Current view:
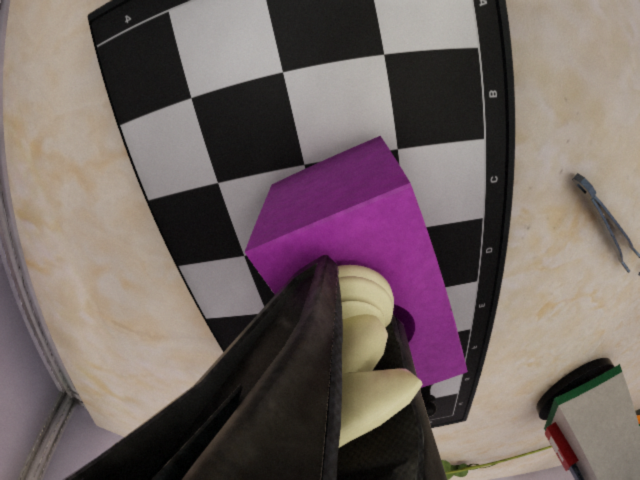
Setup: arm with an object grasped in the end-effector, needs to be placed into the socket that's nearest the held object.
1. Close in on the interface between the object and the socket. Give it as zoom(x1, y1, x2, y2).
zoom(120, 110, 490, 480)
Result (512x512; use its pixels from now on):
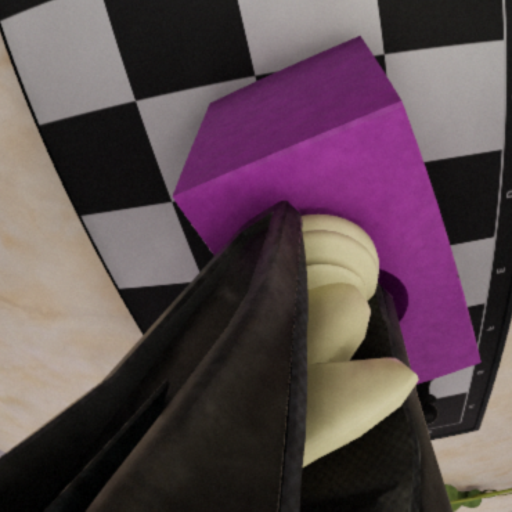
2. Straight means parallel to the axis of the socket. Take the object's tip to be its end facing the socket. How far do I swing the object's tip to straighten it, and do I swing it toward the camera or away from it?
2°, toward the camera
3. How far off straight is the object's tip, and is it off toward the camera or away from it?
2°, away from the camera
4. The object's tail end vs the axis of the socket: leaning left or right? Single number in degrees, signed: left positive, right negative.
-2
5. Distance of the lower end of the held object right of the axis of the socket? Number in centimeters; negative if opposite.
-0.69
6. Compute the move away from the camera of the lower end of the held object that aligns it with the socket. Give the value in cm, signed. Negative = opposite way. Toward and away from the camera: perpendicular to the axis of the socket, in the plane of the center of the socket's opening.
1.72
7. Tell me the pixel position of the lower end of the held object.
(314, 264)
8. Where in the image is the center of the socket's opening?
(351, 308)
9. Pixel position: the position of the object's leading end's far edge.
(320, 308)
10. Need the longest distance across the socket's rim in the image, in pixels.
116
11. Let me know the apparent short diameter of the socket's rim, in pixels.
76
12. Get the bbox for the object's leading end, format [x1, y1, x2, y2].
[251, 212, 376, 308]
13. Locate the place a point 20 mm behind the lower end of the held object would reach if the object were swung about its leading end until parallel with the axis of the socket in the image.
(318, 344)
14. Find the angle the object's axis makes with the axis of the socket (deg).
2
